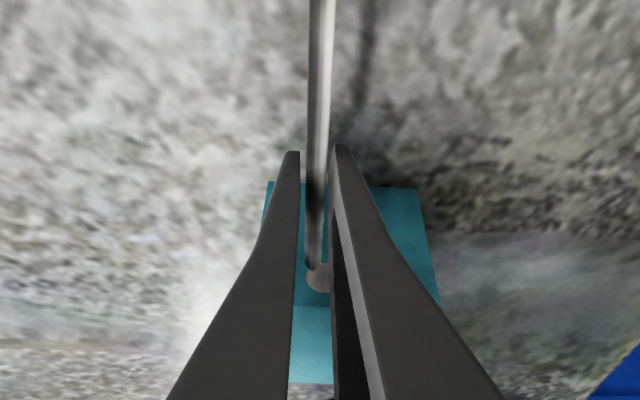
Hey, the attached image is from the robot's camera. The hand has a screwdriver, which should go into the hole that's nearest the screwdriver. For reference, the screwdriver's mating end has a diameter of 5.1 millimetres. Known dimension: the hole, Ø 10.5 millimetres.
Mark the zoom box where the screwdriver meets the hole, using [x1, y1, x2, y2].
[260, 180, 400, 320]
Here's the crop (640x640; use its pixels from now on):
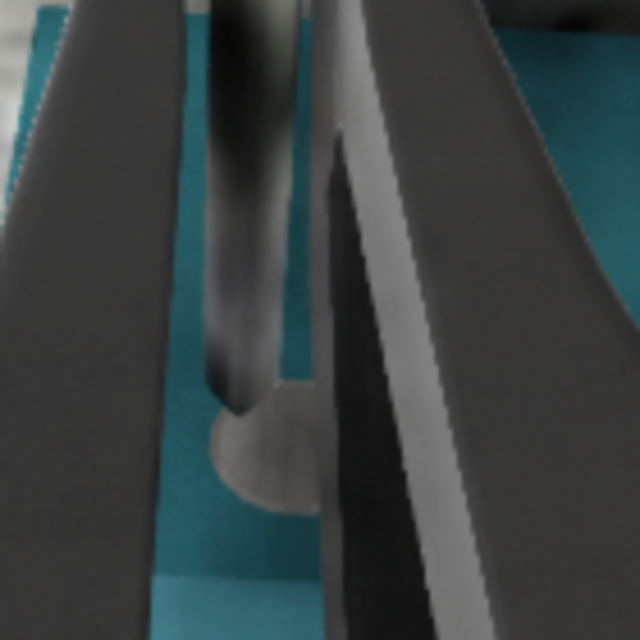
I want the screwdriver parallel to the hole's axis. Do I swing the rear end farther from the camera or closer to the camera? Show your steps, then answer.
If it were straight, the screwdriver would be seen about 40° from end-on
It's seen about 32° from end-on
Its rear end leans 40 - 32 = 8° closer to the camera, so its leading end points farther from the camera
Answer: Farther
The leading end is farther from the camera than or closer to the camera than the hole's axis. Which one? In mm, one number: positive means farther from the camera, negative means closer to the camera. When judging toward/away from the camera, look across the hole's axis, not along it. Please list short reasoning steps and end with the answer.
Leading end at (239, 411), hole at (294, 444)
Gap along the axis ≈ 5.2 mm
Pushed straight in, it lands at (236, 459)
Its miss has a component of 18.6 px closer to the camera
Scale that way ≈ 11.34 px/mm
Offset = 18.6 / 11.34 = 1.6 mm
Answer: -1.6
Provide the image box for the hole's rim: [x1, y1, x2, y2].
[219, 386, 369, 506]
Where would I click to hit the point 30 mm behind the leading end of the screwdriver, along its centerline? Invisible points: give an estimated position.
(250, 127)
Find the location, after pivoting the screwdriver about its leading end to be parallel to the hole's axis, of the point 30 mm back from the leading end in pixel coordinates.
(257, 80)
